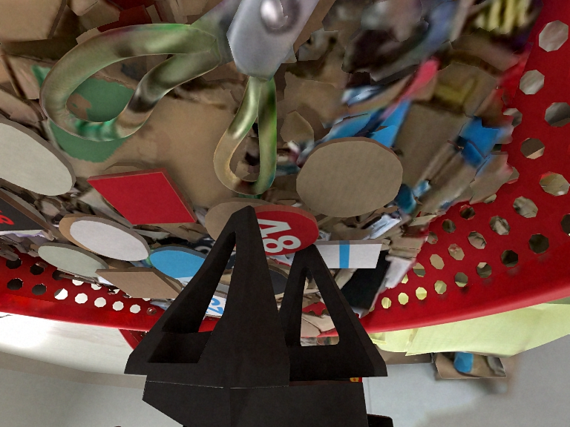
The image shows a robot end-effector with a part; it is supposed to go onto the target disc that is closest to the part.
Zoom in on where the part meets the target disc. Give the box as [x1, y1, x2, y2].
[120, 70, 390, 340]
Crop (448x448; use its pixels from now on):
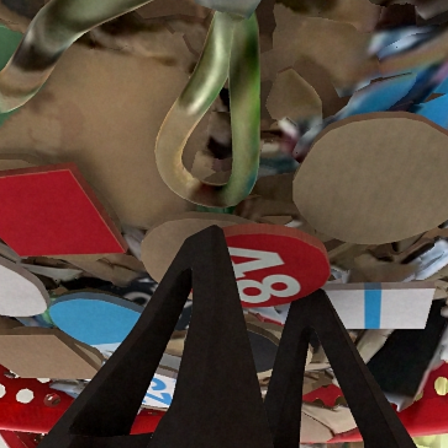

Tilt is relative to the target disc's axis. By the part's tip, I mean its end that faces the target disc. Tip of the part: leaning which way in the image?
Left

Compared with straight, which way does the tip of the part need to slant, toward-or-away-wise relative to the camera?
Away from the camera

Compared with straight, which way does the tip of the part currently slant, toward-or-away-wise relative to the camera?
Toward the camera

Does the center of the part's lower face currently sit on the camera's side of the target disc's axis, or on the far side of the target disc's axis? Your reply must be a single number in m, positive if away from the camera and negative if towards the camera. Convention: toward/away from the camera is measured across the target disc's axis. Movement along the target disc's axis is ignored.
-0.0169

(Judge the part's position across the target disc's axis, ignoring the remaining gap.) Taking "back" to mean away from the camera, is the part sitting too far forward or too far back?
too far forward

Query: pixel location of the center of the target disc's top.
(215, 268)

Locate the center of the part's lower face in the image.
(253, 266)

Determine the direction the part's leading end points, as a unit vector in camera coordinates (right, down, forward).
[-0.02, -0.83, 0.56]

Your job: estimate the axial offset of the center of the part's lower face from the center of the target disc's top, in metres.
0.0079

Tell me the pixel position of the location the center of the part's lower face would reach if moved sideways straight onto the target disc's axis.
(211, 284)

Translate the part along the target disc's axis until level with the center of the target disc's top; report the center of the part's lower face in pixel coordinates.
(256, 249)
